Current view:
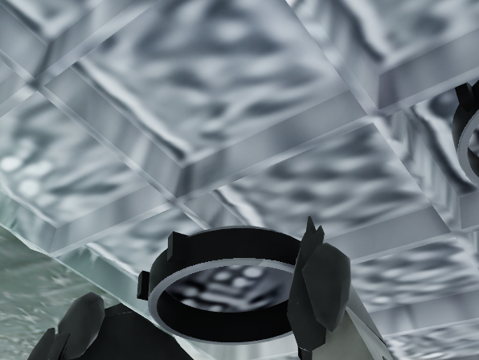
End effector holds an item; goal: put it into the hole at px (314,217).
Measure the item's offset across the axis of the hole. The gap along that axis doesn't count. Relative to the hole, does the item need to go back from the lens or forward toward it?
Back from the lens, 11.3 mm.
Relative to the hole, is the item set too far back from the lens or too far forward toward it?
Too far forward toward the lens, 11.3 mm.
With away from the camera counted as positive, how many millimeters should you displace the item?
11.3 mm
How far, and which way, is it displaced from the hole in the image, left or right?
22.8 mm left
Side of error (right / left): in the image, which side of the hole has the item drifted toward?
Left
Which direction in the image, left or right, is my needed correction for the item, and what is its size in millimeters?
Right, 22.8 mm
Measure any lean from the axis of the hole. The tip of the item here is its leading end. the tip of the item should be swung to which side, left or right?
right
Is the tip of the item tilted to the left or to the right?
The tip is tilted to the left.
